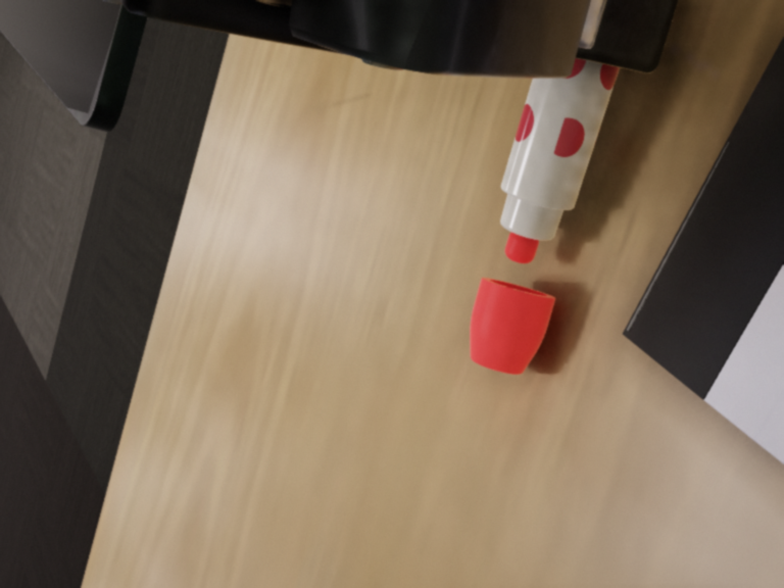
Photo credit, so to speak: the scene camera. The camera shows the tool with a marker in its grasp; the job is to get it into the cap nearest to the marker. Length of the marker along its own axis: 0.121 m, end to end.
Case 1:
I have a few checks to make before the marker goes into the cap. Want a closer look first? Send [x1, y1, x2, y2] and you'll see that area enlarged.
[330, 40, 660, 370]
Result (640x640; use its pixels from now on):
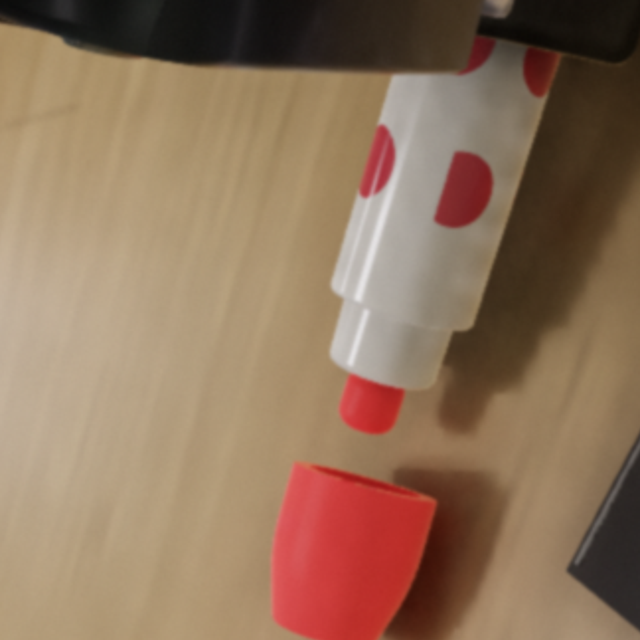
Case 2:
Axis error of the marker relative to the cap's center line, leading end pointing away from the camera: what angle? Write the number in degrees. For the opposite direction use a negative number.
12
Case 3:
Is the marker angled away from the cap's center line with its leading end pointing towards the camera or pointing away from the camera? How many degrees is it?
away, 12°
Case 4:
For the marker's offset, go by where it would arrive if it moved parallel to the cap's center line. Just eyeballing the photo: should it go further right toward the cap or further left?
It should go further right.
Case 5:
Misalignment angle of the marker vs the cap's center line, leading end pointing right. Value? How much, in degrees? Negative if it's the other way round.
-1
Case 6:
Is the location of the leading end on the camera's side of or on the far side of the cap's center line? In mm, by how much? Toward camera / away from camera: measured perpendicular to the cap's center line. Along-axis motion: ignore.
Unclear from this view: probably between 10 mm to the camera's side and 4 mm to the far side. A closer look or another angle would help.
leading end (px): [363, 428]
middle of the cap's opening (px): [365, 481]
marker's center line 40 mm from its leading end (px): [467, 92]
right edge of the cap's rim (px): [421, 496]
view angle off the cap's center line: 86°
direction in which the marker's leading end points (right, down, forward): [-0.24, 0.92, 0.32]
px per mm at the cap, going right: 8.6
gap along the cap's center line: 6 mm
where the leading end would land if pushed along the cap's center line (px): [349, 476]
